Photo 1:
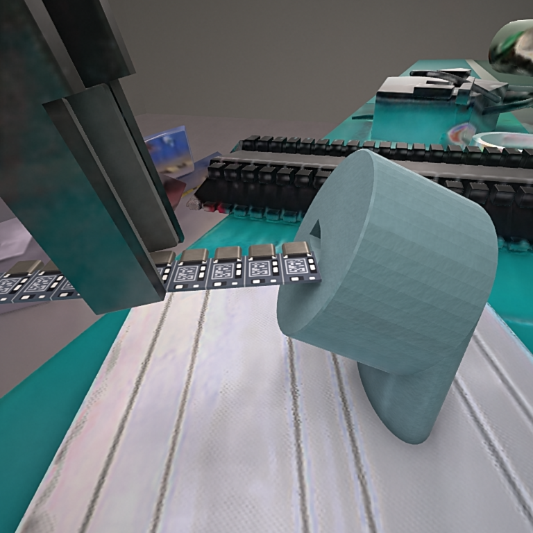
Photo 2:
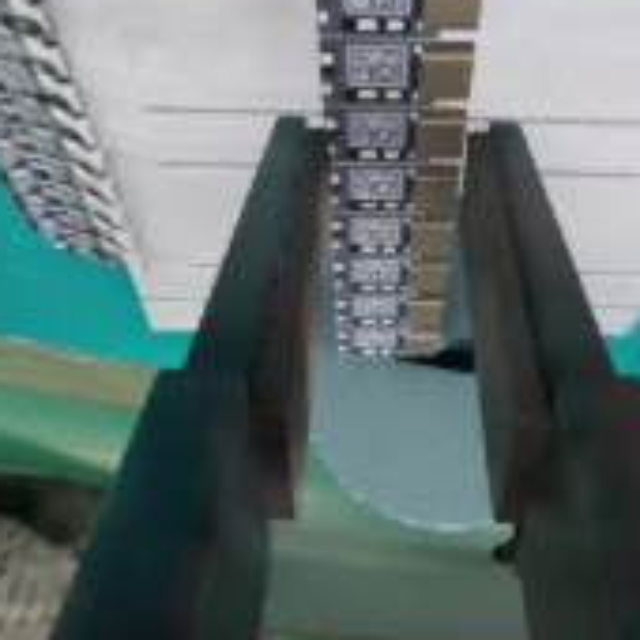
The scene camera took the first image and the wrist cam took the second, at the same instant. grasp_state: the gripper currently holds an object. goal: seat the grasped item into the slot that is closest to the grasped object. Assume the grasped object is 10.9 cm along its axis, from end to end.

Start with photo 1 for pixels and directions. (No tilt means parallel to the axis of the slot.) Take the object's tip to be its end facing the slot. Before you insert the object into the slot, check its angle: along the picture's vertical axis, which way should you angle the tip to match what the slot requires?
Down

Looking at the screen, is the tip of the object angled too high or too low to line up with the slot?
Too high

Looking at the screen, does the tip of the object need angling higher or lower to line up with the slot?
Lower

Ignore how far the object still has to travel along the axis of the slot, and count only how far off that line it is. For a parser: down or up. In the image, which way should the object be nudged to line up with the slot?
up

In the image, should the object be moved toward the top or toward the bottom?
Top

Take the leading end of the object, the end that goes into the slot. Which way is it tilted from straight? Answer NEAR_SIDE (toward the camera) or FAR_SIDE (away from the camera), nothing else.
NEAR_SIDE

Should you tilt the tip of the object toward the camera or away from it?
away

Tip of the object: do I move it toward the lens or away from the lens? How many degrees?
Away from the lens, 7°

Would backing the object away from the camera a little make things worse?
No

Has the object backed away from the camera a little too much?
No

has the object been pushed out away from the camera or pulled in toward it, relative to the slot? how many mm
pulled in toward the camera, 11.8 mm
